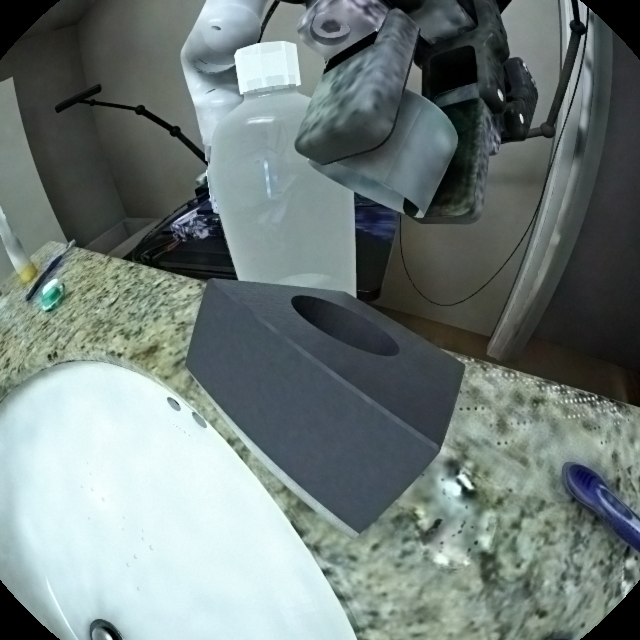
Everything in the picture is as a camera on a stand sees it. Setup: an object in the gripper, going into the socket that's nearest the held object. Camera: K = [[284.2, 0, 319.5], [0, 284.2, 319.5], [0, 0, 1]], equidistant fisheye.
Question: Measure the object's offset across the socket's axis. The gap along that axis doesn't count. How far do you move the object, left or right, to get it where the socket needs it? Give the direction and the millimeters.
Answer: 10.3 mm right
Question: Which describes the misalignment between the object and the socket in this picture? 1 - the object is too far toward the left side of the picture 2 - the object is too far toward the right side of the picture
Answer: 1
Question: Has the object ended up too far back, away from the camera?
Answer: No
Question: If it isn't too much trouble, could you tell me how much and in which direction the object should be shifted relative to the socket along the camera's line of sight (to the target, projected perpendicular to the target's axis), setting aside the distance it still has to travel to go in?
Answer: 6.7 mm away from the camera
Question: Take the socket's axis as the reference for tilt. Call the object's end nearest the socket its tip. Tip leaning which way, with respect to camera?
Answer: Away from the camera.
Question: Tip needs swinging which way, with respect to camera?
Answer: Toward the camera.
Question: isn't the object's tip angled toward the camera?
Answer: no
